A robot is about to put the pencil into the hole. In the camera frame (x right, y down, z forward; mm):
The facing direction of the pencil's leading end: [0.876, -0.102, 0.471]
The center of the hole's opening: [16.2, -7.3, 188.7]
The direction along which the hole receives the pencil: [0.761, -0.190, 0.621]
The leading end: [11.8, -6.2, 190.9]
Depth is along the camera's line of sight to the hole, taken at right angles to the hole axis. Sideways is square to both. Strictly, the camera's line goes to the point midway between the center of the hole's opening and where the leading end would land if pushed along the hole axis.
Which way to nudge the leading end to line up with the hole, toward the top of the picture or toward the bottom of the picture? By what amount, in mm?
0 mm
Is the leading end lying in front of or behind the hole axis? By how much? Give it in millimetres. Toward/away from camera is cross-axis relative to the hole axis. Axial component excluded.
5 mm behind
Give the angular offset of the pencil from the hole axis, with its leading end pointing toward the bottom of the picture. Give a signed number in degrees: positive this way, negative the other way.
6
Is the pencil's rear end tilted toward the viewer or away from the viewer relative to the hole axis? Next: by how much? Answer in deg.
10° away
